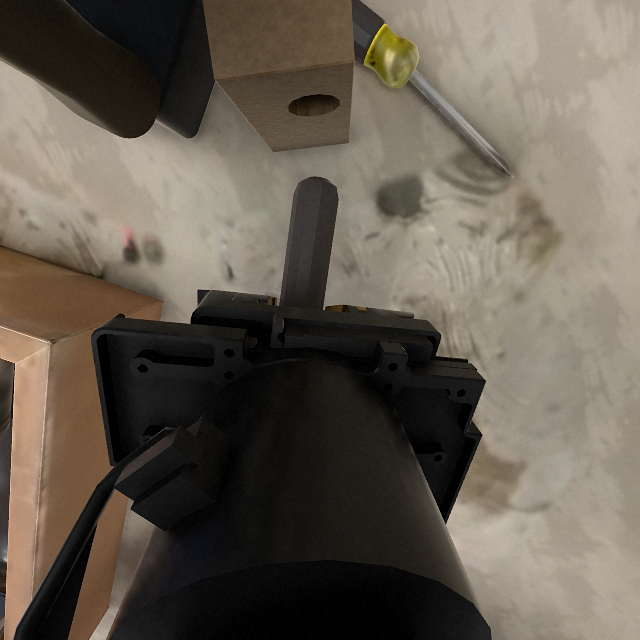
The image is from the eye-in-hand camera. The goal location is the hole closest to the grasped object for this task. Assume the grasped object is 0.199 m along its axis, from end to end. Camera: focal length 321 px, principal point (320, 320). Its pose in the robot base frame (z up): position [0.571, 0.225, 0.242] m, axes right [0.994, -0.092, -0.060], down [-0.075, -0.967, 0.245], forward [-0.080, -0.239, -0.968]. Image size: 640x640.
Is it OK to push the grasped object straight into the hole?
Not yet. Tilt the grasped object's rear end 12° right and 8° away from the camera, pivoting on its leading end. Shift the grasped object 1 mm right and 4 mm toward the camera. Then guide it straight in.
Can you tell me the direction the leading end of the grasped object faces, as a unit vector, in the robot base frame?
[0.21, 0.97, -0.14]
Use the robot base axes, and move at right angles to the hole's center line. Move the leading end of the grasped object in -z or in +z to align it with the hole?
+z
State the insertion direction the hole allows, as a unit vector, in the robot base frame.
[0.00, 1.00, 0.00]
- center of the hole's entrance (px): (313, 106)
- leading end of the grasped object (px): (318, 180)
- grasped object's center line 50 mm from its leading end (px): (306, 277)
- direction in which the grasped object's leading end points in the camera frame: [0.12, -0.99, -0.11]
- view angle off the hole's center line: 70°
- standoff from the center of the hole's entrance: 32 mm
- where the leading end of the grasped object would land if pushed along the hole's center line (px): (312, 110)
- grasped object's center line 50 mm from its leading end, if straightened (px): (326, 277)
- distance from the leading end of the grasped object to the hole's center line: 5 mm
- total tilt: 15°
